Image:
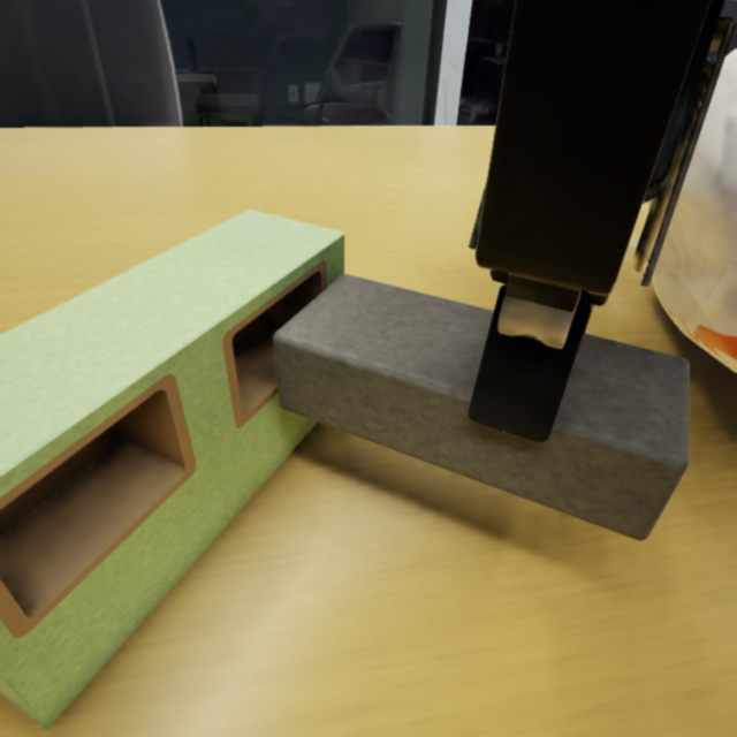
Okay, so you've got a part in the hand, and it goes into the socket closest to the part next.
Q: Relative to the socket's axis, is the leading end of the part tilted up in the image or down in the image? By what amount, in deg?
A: 1 degree down
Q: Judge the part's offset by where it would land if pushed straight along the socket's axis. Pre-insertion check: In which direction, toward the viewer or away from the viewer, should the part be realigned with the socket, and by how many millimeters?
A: Toward the viewer, 14.0 mm
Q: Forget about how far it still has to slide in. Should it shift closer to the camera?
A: Yes
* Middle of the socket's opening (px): (283, 340)
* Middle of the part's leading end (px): (311, 337)
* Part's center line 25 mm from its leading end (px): (372, 355)
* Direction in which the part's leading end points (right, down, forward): [-0.90, -0.28, 0.34]
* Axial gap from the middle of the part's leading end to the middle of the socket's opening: 2.5 mm
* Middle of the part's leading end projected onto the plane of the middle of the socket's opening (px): (305, 335)
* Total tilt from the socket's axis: 1 degree
